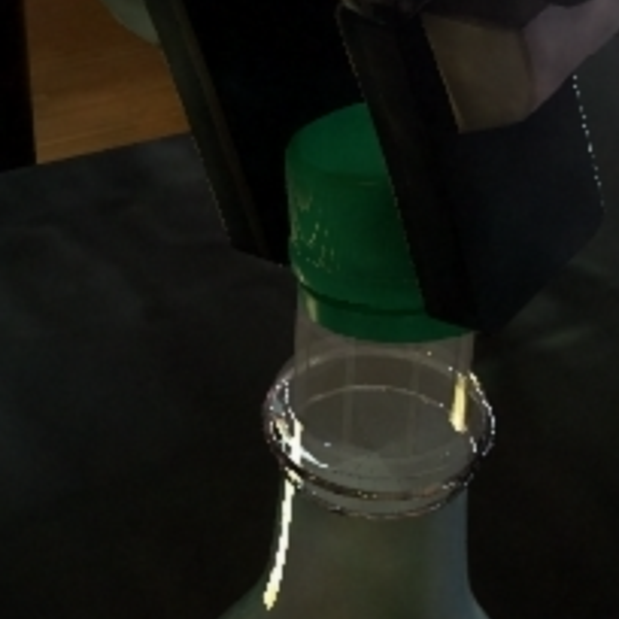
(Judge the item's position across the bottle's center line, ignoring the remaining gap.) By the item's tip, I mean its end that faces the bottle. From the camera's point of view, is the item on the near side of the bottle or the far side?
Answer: The near side.

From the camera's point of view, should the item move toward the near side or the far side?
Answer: Toward the far side.

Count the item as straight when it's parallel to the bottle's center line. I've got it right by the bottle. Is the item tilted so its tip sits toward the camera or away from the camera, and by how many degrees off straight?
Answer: Tip toward the camera, 9.2°

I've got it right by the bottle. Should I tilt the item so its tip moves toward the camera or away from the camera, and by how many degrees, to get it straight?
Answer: Tip away from the camera, 9.2°

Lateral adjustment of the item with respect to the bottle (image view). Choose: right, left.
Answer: Left

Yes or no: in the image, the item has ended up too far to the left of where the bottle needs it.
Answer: No

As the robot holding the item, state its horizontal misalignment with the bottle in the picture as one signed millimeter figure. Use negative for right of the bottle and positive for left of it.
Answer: -3 mm

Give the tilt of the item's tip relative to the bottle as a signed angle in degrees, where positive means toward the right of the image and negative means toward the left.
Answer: +8.1°
